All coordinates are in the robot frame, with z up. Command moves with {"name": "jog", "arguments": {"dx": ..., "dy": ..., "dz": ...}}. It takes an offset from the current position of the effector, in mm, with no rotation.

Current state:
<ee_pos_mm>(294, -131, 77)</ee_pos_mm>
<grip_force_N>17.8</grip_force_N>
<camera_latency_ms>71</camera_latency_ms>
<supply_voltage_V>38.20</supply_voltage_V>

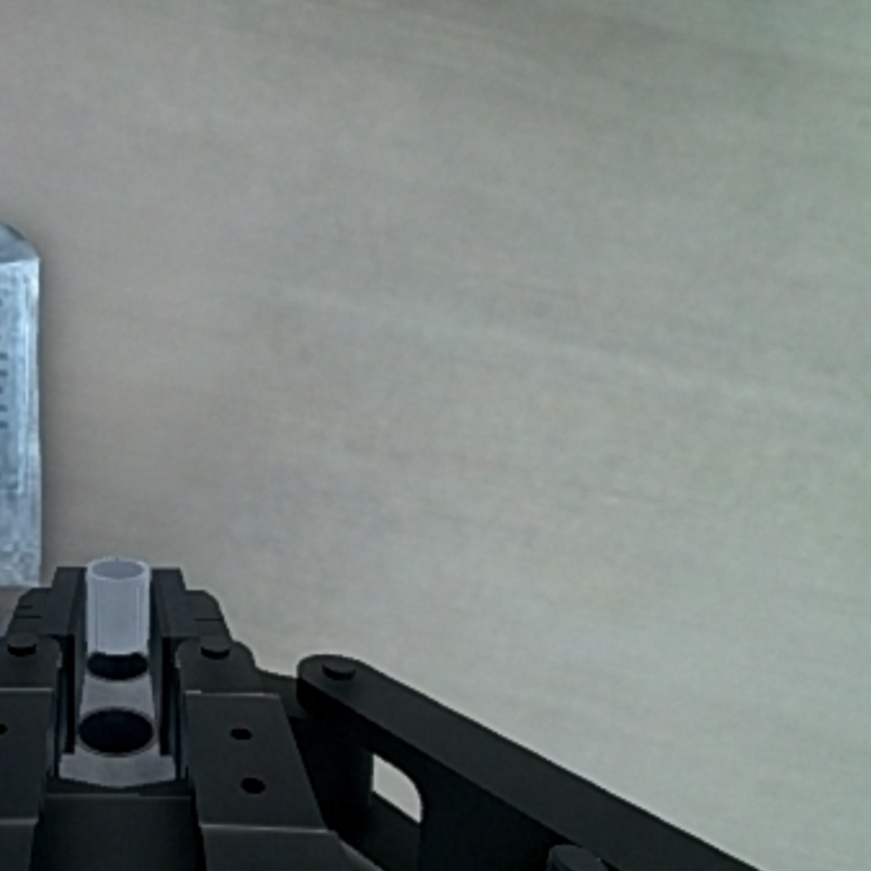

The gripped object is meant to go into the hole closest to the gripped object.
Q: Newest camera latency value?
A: 71 ms
